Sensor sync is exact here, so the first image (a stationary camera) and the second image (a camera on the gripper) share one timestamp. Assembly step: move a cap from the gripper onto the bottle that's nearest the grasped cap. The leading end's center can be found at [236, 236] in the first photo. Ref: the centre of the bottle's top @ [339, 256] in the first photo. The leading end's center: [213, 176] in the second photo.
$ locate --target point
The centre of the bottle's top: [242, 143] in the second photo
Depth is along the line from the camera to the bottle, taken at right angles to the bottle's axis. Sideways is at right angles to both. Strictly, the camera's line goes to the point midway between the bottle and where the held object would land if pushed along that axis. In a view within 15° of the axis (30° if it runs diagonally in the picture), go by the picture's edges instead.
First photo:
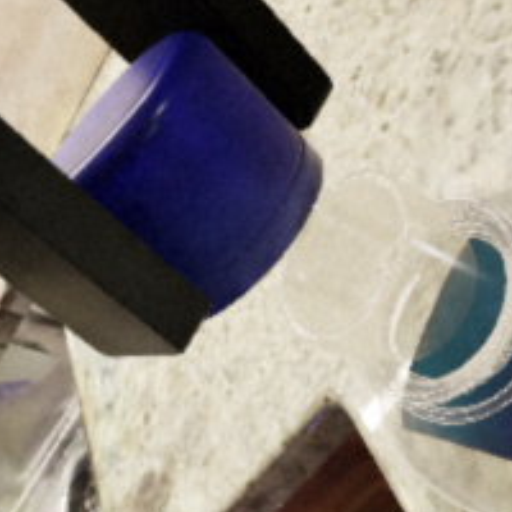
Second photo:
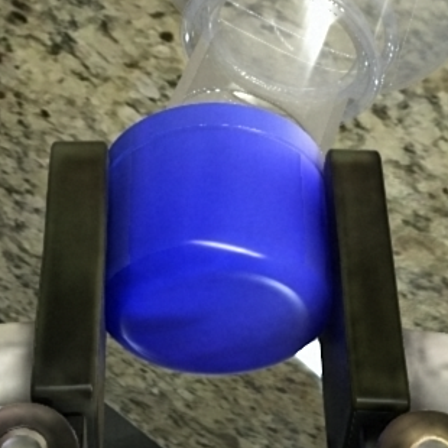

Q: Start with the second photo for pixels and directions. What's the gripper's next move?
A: Tilt the cap's back end 18° left and 5° away from the camera, pivoting on its leading end. Move the cap 2.1 mm right and 6.7 mm away from the camera. Then push it straight on.
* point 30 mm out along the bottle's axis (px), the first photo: [153, 169]
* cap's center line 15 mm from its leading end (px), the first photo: [154, 161]
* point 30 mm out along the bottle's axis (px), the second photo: [175, 307]
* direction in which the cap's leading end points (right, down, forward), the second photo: [0.01, -0.71, 0.71]
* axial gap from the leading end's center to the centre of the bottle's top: 12.7 mm
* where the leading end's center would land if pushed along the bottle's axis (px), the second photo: [240, 110]
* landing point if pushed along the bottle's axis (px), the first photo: [305, 266]
